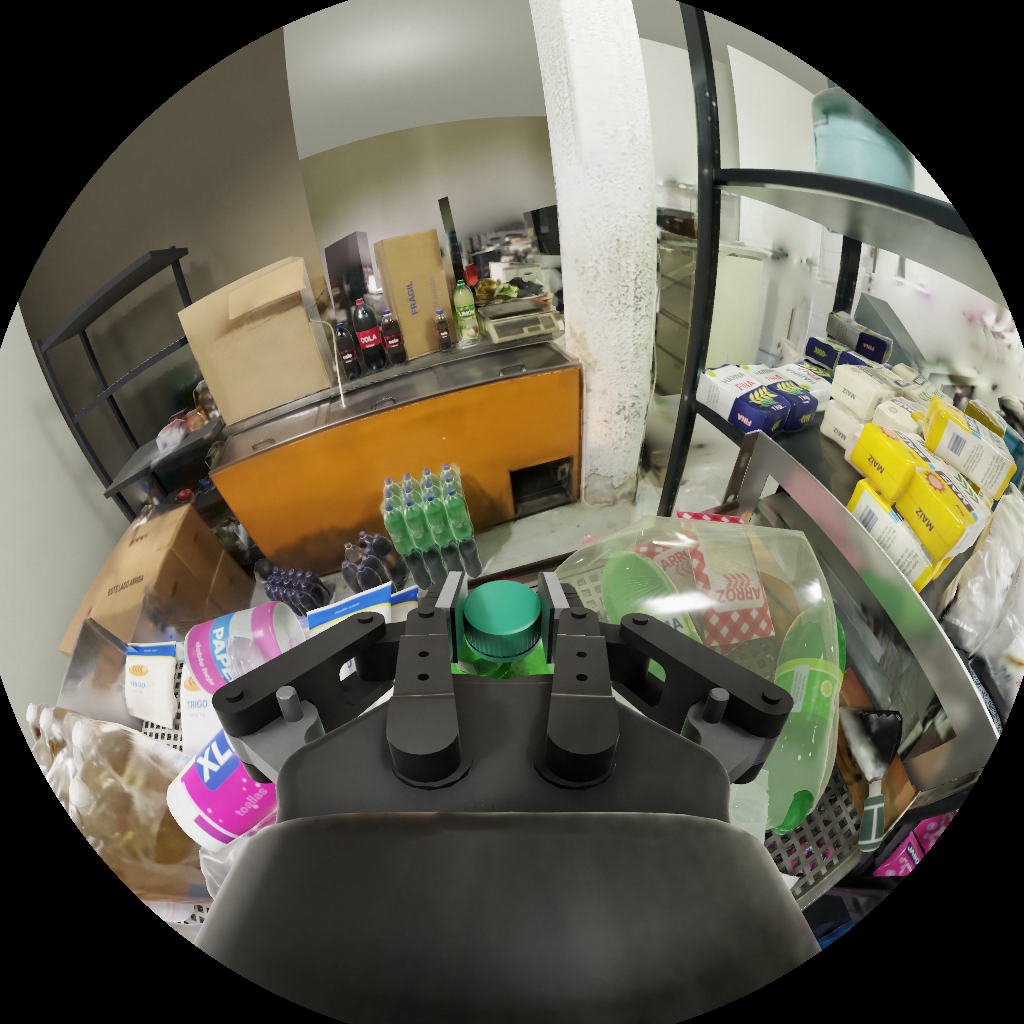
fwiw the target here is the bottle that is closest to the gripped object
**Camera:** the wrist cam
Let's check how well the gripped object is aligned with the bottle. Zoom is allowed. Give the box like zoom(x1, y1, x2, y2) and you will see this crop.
zoom(410, 580, 630, 800)
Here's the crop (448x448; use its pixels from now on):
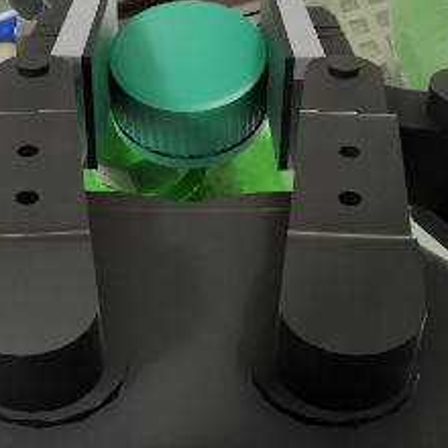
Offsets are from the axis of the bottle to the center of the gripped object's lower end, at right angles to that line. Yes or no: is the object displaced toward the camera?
Yes
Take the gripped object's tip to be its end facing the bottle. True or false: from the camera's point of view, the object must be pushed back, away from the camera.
True
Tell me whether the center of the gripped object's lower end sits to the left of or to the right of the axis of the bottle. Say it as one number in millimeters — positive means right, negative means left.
12.6
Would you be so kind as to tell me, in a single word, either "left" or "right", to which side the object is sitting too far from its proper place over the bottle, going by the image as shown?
right
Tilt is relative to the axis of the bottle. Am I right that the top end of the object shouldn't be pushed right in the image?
Yes
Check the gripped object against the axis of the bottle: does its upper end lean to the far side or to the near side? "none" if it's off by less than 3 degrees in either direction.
far side
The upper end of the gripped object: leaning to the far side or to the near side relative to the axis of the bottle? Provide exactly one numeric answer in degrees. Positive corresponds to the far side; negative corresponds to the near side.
10
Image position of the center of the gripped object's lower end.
(189, 106)
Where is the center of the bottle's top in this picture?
(128, 116)
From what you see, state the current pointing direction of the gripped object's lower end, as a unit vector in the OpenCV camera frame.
[0.01, 0.86, 0.51]
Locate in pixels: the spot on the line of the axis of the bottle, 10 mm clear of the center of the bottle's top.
(119, 93)
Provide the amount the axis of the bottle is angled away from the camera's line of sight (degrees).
30
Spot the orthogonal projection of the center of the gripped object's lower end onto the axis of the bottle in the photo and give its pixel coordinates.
(123, 103)
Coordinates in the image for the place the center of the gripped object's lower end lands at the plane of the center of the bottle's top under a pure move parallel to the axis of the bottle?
(193, 119)
